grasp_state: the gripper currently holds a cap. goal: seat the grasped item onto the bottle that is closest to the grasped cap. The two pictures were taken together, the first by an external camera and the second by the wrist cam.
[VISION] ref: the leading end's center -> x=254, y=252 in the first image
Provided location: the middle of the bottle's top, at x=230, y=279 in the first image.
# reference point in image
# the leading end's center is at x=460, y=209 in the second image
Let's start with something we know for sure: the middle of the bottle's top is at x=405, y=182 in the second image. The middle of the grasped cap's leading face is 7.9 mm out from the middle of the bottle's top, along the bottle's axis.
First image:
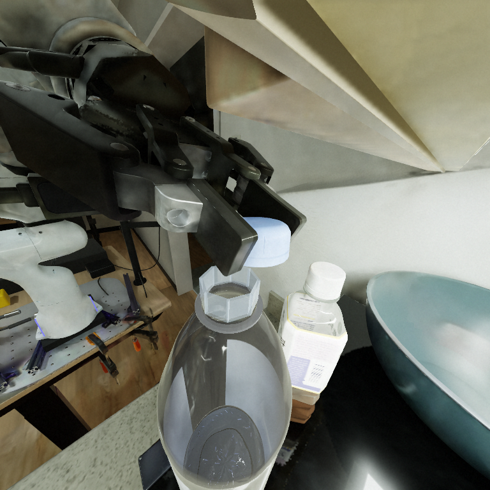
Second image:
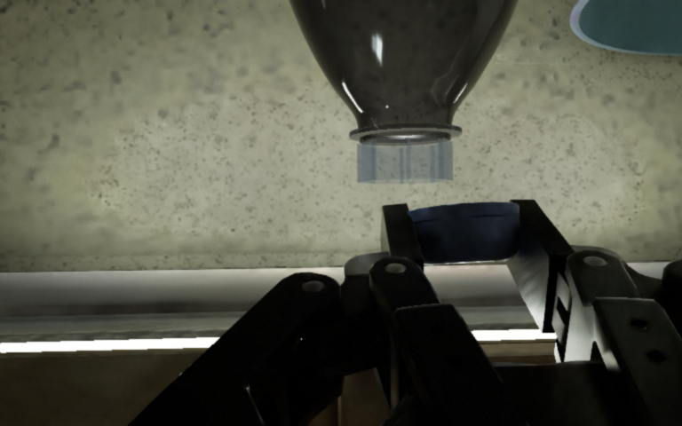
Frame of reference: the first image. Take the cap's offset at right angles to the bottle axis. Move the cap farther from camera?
No

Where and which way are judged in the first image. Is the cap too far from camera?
Yes

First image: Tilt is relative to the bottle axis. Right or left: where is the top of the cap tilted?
left

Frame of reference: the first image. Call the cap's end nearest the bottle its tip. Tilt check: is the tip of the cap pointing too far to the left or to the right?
right

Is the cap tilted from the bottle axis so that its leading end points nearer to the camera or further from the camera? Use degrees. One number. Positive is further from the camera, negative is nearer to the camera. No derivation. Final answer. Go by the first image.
-6

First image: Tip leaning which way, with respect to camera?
Toward the camera.

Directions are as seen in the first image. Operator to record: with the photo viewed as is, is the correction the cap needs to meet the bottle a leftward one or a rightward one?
Leftward
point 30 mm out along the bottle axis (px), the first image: x=231, y=212
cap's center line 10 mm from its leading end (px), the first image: x=255, y=232
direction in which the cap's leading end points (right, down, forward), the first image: [-0.02, 0.94, 0.33]
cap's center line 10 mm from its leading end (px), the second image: x=462, y=244
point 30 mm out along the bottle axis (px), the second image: x=406, y=287
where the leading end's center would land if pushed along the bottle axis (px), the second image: x=459, y=181
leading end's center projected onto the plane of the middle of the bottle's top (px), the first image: x=253, y=266

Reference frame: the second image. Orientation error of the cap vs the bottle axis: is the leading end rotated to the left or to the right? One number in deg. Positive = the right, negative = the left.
-4

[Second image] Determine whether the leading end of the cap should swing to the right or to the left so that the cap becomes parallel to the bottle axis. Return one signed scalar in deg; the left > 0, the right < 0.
-4

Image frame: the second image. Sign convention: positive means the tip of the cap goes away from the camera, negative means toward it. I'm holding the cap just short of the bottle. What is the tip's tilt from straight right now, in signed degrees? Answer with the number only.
5

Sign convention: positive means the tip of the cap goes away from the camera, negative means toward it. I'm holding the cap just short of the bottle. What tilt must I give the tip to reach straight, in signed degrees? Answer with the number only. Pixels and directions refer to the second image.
-5
